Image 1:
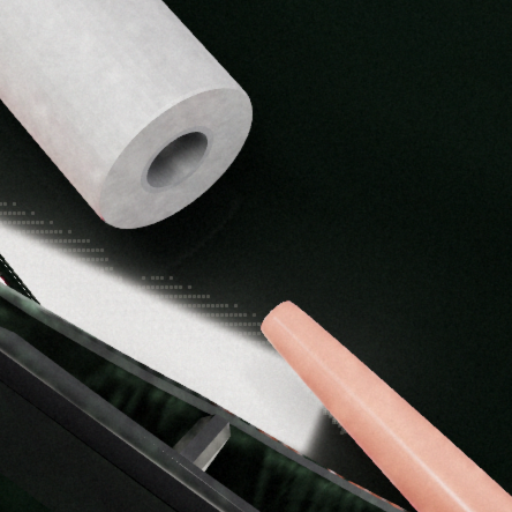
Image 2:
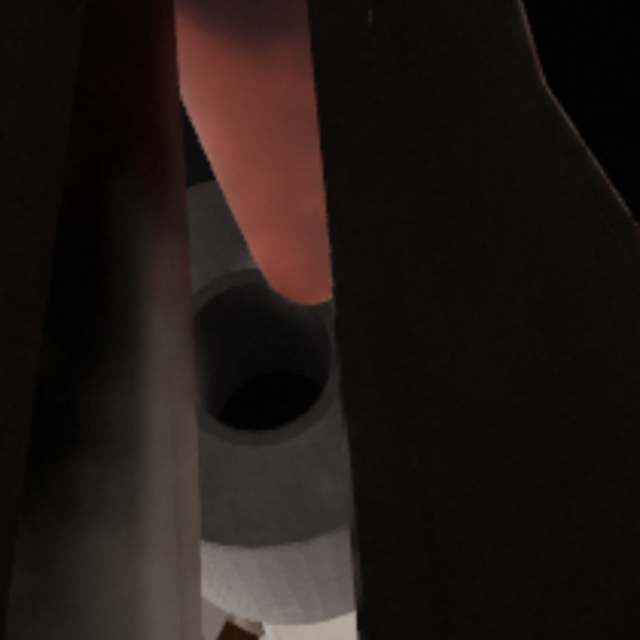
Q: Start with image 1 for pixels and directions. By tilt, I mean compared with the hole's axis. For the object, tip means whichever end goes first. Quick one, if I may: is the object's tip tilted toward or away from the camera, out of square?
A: Toward
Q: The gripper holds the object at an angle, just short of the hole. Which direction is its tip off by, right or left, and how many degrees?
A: Left, 4 degrees
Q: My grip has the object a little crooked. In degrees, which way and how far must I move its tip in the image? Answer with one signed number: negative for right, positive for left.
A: -4°
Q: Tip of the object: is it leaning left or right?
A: Left.
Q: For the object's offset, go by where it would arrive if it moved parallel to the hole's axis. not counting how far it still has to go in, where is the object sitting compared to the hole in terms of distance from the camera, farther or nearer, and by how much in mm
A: farther, 3 mm
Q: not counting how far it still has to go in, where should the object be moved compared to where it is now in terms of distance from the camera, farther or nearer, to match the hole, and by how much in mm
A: nearer, 3 mm
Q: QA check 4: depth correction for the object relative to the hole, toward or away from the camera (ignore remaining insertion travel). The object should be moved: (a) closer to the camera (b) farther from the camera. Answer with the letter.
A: a
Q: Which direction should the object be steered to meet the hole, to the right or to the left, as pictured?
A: It should be steered to the right.
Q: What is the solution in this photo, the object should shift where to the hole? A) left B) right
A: B
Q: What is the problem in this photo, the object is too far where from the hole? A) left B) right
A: A
